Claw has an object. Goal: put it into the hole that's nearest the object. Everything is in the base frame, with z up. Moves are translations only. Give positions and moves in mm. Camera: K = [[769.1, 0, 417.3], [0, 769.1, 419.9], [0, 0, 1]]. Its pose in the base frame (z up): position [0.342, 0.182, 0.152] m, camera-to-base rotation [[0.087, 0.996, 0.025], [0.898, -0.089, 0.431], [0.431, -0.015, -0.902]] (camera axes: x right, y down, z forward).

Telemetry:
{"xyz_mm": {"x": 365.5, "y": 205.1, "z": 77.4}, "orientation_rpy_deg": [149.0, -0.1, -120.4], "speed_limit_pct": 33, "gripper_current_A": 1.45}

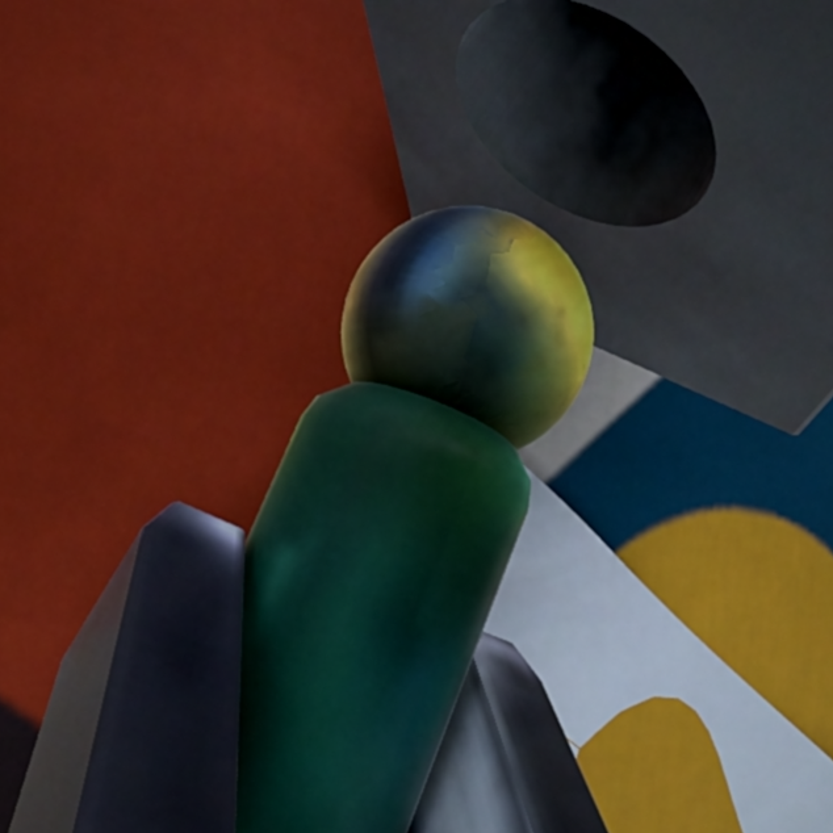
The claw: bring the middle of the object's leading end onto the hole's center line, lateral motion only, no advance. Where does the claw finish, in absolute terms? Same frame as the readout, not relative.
{"x": 365.6, "y": 205.2, "z": 77.9}
